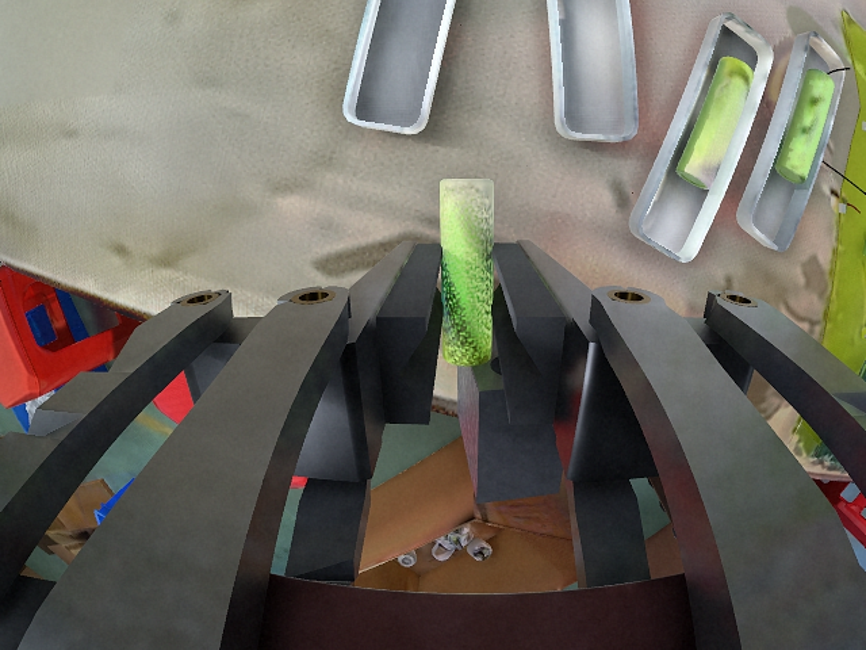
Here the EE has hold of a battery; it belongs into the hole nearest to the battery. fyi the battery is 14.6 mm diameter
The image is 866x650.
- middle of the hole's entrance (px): [518, 365]
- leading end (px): [466, 357]
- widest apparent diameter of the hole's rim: 57 px
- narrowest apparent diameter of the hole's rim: 25 px
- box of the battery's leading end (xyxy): [442, 348, 491, 367]
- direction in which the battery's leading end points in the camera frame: [0.02, 0.95, 0.31]
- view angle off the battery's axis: 68 degrees
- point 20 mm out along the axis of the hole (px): [520, 300]
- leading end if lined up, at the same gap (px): [518, 361]
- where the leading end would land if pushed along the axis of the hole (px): [466, 361]
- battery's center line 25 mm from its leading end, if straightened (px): [465, 276]
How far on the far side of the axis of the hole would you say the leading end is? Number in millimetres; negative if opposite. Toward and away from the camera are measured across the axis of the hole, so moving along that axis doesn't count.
1.8
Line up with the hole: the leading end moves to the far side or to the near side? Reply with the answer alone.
near side
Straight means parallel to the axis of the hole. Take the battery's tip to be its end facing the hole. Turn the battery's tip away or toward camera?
away
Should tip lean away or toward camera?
away
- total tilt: 3 degrees
